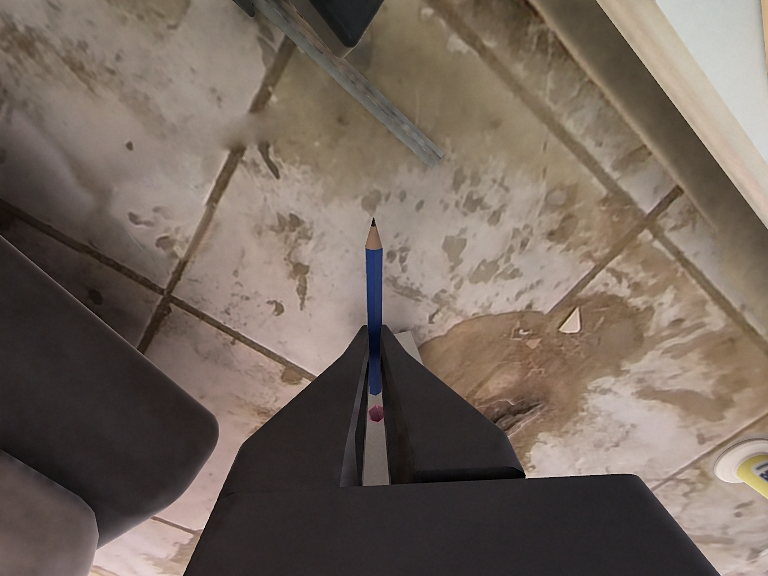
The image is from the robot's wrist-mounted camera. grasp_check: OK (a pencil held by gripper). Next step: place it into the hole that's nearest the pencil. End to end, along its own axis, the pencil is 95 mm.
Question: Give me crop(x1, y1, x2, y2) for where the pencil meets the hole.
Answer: crop(330, 330, 450, 450)
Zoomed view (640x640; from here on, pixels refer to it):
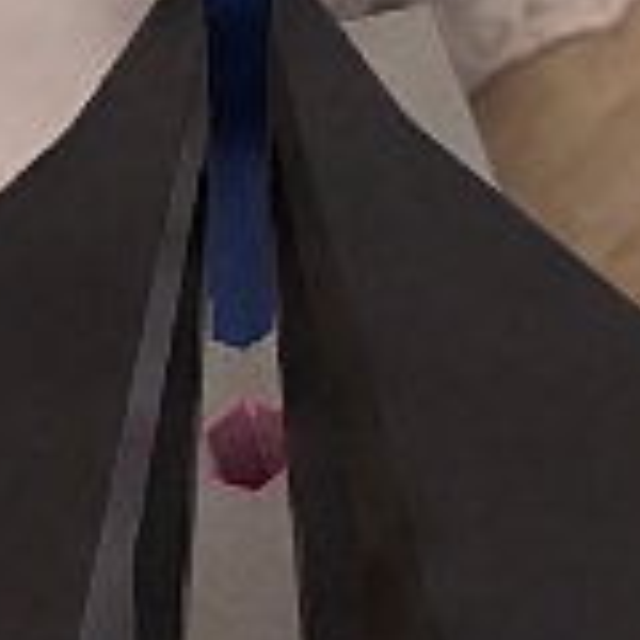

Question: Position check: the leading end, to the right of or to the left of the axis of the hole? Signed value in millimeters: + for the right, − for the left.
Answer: 2.9

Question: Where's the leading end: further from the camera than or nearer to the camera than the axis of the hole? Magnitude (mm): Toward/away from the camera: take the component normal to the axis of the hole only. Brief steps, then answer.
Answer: Leading end at x=240, y=320, hole at x=250, y=445
Gap along the axis ≈ 35.2 mm
Pushed straight in, it lands at x=290, y=495
Its miss has a component of 62.2 px nearer to the camera
Scale that way ≈ 7.99 px/mm
Offset = 62.2 / 7.99 = 7.8 mm
So: Nearer, 7.8 mm

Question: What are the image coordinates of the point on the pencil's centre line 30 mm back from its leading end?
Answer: x=238, y=108

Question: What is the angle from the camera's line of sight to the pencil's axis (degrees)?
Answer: 37°

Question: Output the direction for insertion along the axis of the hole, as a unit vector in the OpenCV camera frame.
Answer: [0.15, 0.83, 0.54]

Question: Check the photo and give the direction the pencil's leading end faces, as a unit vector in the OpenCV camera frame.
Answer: [-0.01, 0.87, 0.50]

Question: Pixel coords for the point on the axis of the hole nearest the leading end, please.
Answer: x=196, y=269
